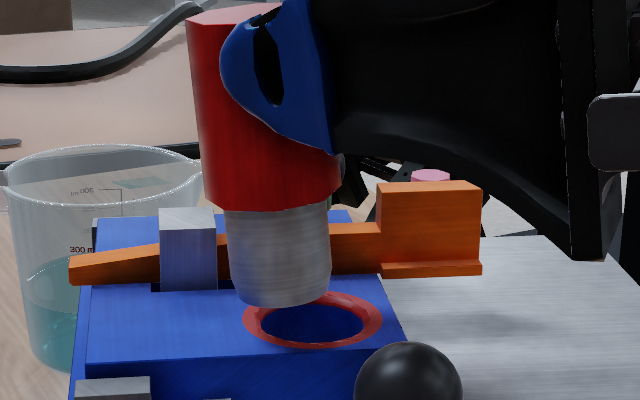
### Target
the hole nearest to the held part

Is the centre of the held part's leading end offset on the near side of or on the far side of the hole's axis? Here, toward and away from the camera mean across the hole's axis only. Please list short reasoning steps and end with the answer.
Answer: Bottom at [283, 291], hole at [312, 317]
Gap along the axis ≈ 9.7 mm
Pushed straight in, it lands at [283, 330]
Its miss has a component of 13.3 px to the near side
Scale that way ≈ 1.83 px/mm
Offset = 13.3 / 1.83 = 7.3 mm
Answer: Near side
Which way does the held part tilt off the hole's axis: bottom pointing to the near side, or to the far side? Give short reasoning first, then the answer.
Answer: Bottom at [283, 291]
50 mm back along its center line: [261, 75]
If it were straight, that would be at [283, 76]
The difference has a component of 2.7 px to the far side
At about 1.11 px/mm, that's 2.7 / 1.11 = 2.4 mm
Its upper end leans asin(2.4 / 50) = 3° that way, so its bottom points to the near side
Answer: Near side
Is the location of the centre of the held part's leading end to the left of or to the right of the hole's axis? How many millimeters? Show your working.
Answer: Bottom at [283, 291], hole at [312, 317]
Gap along the axis ≈ 9.7 mm
Pushed straight in, it lands at [283, 330]
Its miss has a component of 28.9 px left
Scale that way ≈ 4.31 px/mm
Offset = 28.9 / 4.31 = 6.7 mm
Answer: 6.7 mm left
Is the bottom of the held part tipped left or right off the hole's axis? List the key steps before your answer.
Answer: Bottom at [283, 291]
50 mm back along its center line: [261, 75]
If it were straight, that would be at [283, 76]
The difference has a component of 21.9 px left
At about 4.67 px/mm, that's 21.9 / 4.67 = 4.7 mm
Its upper end leans asin(4.7 / 50) = 5° that way, so its bottom points right
Answer: Right
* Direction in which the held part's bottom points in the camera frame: [0.08, 0.96, 0.28]
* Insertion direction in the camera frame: [-0.01, 0.94, 0.33]
